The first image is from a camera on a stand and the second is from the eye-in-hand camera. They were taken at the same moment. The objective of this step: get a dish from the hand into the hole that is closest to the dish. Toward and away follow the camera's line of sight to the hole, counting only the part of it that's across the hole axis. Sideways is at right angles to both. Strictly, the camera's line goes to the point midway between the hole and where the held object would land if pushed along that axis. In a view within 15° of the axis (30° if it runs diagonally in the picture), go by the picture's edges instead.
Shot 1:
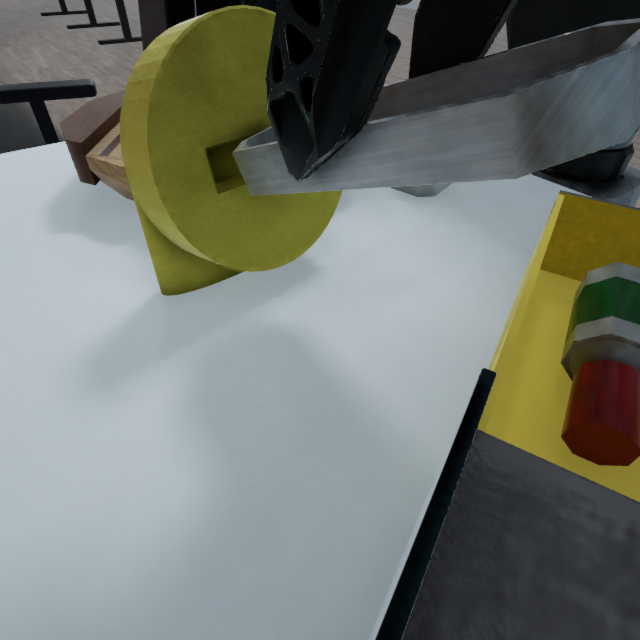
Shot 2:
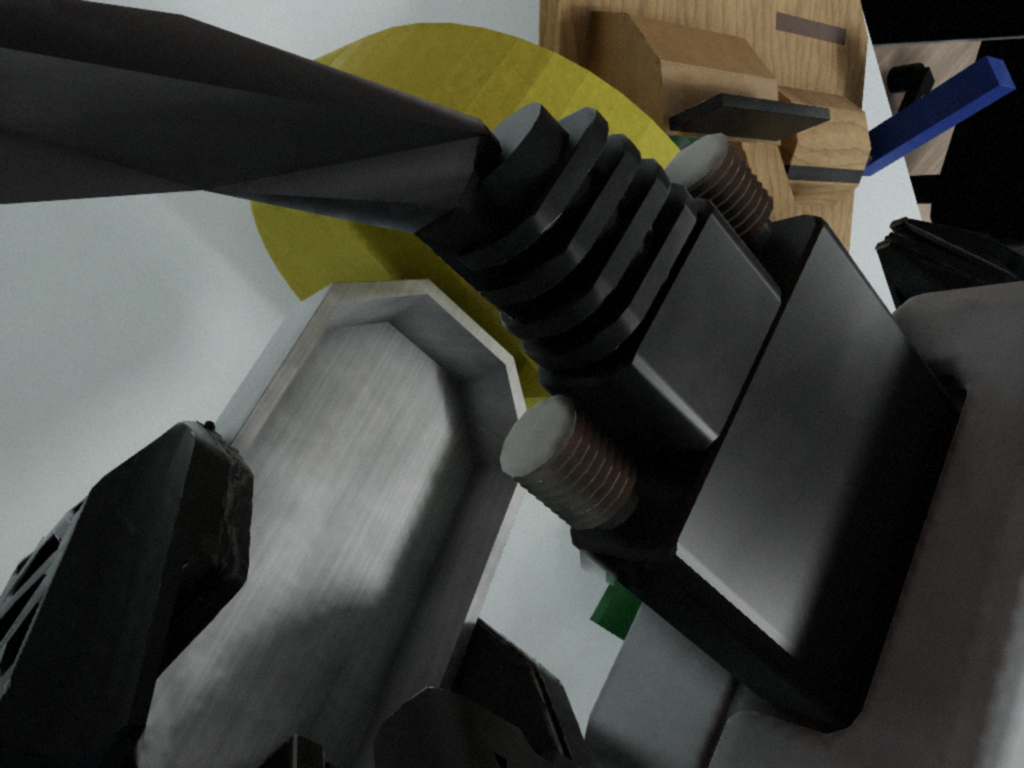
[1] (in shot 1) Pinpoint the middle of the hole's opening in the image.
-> (267, 153)
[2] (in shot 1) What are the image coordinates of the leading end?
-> (271, 149)
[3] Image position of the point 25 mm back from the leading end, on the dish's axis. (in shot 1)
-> (306, 143)
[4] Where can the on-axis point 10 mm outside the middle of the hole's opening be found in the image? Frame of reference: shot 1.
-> (280, 154)
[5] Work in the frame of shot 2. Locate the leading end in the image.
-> (449, 329)
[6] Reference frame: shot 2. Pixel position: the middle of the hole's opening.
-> (457, 315)
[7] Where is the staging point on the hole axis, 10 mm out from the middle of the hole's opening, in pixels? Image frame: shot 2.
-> (438, 347)
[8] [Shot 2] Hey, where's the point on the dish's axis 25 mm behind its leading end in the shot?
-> (406, 414)
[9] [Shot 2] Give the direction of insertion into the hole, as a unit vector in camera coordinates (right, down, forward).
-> [0.43, -0.78, 0.46]
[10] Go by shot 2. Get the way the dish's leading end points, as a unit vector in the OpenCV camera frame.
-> [0.33, -0.77, 0.54]
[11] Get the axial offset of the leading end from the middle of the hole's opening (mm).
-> 5.8
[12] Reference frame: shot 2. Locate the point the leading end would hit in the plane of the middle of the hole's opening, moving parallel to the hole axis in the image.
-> (460, 311)
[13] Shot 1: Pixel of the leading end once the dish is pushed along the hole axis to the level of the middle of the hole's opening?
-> (264, 149)
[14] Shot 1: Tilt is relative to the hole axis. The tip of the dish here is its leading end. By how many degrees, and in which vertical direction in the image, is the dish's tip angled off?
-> 7° down
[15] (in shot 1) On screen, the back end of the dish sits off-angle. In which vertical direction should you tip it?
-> Down
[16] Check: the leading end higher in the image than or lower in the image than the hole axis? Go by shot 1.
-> higher
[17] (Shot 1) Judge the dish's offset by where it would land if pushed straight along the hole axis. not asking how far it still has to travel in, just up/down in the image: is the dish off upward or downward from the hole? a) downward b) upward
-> b
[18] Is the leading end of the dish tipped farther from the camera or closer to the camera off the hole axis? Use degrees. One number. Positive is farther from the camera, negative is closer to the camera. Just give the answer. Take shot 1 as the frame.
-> 1
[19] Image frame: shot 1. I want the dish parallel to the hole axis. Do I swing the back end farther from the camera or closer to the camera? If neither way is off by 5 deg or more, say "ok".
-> ok
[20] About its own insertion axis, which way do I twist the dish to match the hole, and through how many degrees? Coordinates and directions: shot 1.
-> Clockwise, through 8 degrees.
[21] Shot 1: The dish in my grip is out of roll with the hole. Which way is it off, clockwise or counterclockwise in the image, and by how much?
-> Counterclockwise, by 8°.
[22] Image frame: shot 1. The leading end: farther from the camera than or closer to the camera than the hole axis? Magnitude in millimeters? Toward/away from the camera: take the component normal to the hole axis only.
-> 1.9 mm closer
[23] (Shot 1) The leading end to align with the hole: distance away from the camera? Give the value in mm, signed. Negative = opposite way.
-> 1.9
